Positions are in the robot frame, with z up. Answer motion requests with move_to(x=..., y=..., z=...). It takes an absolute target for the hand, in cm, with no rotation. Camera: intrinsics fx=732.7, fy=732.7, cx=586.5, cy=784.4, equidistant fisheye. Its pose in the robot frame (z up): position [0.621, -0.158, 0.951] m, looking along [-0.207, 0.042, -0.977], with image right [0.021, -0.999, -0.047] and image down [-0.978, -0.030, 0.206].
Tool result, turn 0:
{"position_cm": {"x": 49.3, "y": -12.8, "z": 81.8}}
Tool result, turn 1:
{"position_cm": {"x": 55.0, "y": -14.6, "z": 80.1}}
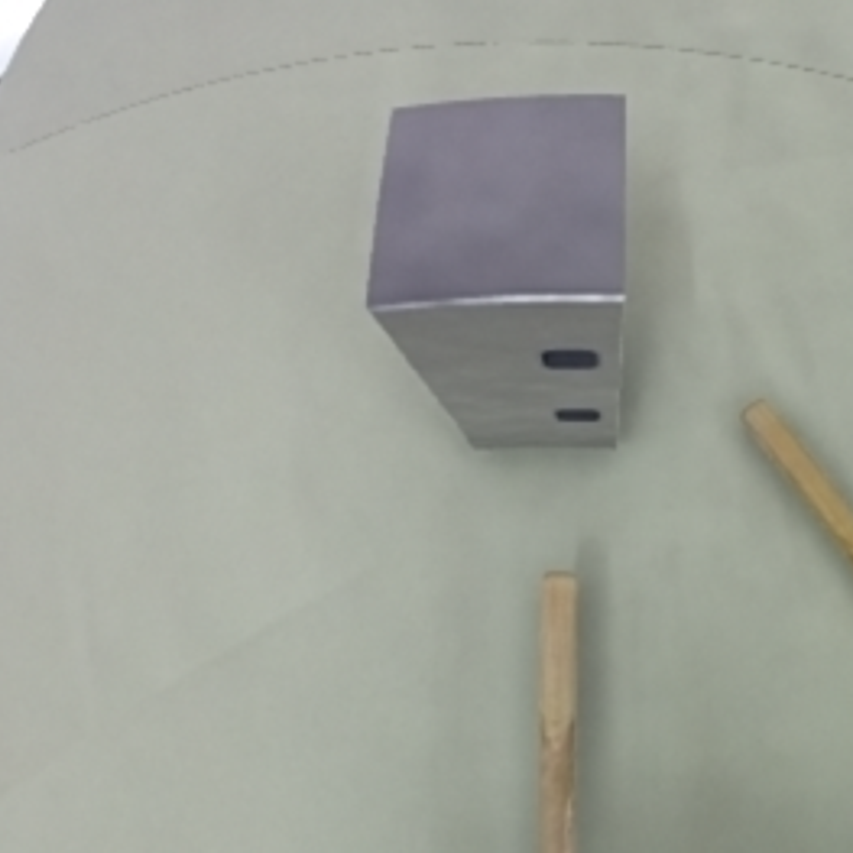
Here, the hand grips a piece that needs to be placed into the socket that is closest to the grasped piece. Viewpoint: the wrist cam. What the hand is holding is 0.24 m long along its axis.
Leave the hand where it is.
move_to(x=55.0, y=-14.6, z=80.1)
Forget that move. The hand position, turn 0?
{"x": 49.3, "y": -12.8, "z": 81.8}
